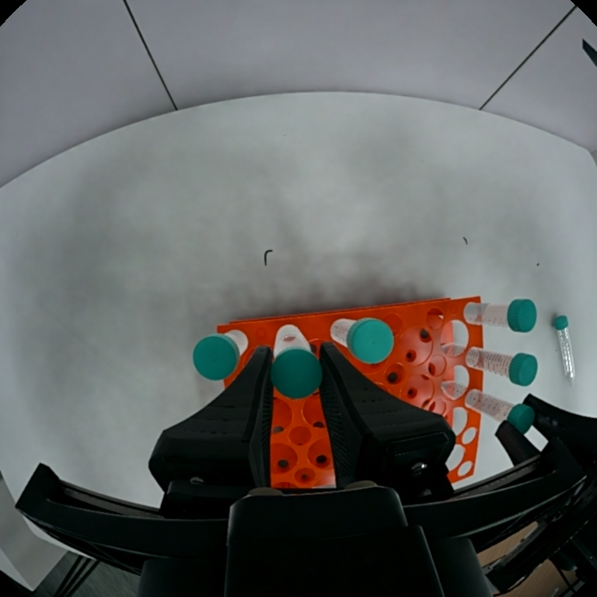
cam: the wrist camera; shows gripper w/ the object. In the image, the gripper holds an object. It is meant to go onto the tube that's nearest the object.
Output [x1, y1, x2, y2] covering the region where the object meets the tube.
[230, 320, 340, 430]
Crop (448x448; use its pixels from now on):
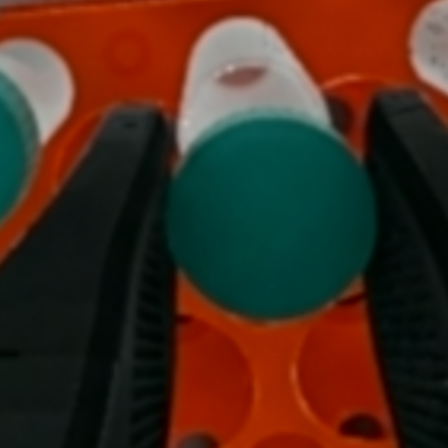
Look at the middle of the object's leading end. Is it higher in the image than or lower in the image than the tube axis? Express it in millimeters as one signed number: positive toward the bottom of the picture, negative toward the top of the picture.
7
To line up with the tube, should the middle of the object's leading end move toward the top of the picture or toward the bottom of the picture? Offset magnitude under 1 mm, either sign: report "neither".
Up
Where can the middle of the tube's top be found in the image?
[254, 131]
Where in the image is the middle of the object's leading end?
[269, 205]
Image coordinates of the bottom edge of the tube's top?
[254, 205]
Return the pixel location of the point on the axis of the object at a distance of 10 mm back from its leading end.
[272, 221]
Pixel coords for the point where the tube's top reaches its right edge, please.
[330, 130]
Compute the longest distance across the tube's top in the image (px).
153 px
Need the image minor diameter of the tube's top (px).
148 px
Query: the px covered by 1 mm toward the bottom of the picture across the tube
8.9
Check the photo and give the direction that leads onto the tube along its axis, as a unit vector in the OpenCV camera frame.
[-0.06, 0.03, 1.00]
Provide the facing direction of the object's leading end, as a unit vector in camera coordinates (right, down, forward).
[-0.04, 0.10, 0.99]
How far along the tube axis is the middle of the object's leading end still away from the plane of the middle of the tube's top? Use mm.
Hard to tell from nearly end-on: roughly 2 to 16 mm. A look from the side would settle it.
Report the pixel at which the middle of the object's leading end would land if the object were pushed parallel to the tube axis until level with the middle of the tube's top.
[267, 196]
